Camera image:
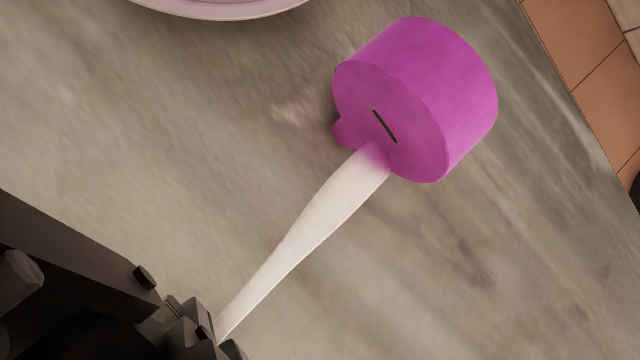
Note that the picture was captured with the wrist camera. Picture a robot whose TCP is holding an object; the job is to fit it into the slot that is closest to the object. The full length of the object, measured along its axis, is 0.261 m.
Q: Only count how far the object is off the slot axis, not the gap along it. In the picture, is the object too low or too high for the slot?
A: It's too low in the picture.

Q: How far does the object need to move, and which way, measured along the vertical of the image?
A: 7.1 mm toward the top

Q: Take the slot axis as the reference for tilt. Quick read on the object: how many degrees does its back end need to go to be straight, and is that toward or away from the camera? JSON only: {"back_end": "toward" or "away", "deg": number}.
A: {"back_end": "away", "deg": 13}

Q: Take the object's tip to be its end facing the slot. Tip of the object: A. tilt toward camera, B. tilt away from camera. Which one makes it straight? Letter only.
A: A
